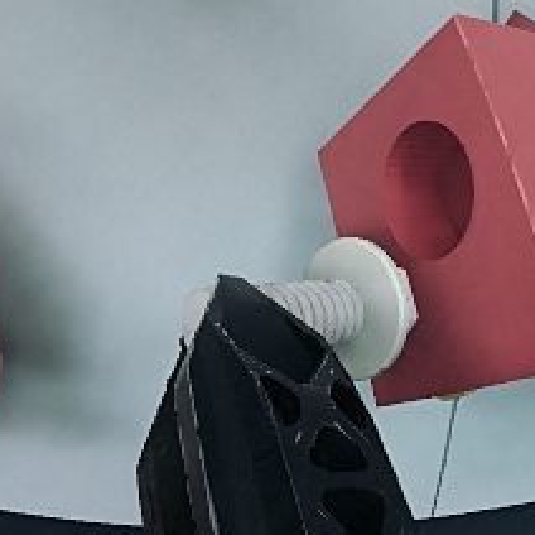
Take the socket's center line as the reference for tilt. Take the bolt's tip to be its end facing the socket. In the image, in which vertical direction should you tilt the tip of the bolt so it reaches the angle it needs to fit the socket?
Up
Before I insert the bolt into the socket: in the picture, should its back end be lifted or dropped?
Dropped
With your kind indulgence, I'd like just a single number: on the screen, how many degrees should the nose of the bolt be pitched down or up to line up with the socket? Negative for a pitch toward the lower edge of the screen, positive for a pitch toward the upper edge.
+2°
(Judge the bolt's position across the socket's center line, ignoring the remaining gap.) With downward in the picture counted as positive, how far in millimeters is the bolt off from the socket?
+27.8 mm
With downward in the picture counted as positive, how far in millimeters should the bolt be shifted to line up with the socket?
-27.8 mm
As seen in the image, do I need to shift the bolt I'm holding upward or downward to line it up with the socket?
upward
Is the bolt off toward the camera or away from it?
away
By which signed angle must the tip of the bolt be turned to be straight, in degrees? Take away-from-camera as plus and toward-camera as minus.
-14°
